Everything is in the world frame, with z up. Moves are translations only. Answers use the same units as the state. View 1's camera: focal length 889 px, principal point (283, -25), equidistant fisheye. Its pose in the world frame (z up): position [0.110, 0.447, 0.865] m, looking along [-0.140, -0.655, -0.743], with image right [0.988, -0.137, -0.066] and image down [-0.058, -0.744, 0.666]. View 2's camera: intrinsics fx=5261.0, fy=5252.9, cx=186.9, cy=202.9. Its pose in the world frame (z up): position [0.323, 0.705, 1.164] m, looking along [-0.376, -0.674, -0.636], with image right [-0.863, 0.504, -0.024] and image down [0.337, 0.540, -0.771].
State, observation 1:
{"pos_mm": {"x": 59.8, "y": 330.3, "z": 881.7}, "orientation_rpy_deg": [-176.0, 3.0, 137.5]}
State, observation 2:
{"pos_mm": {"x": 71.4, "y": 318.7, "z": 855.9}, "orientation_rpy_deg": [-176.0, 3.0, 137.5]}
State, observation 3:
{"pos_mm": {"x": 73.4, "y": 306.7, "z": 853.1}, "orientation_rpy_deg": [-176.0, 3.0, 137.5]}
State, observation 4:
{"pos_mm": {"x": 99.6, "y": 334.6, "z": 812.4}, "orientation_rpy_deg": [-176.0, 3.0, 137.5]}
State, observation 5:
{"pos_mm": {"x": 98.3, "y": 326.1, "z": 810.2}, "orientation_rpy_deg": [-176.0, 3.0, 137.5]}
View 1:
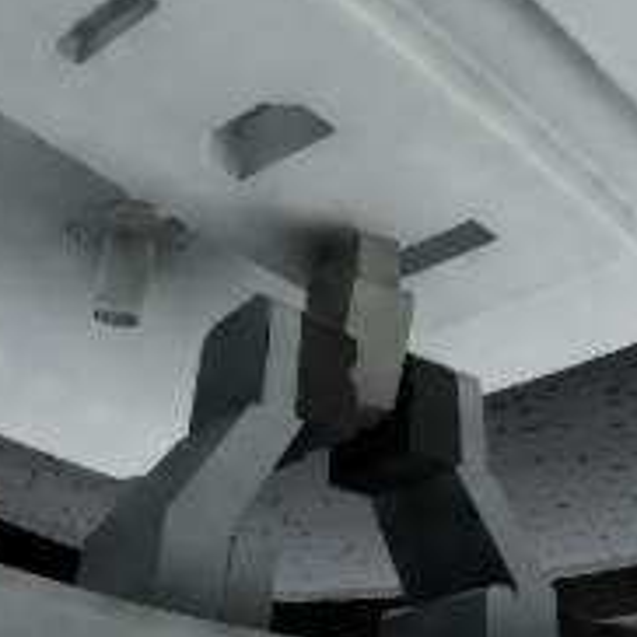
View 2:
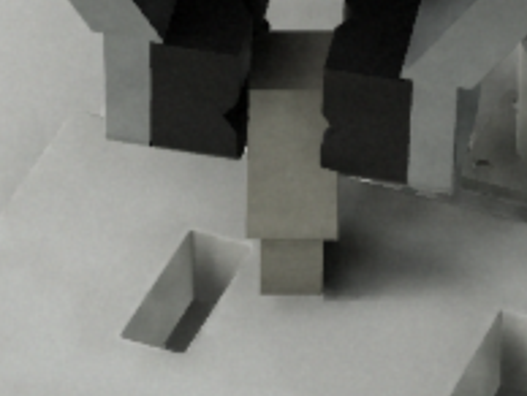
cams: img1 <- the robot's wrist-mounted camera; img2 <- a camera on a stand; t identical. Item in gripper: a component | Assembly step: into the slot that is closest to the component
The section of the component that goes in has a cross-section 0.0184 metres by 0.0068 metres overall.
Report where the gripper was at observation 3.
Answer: {"x": 73.4, "y": 306.7, "z": 853.1}
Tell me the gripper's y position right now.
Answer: 326.1 mm
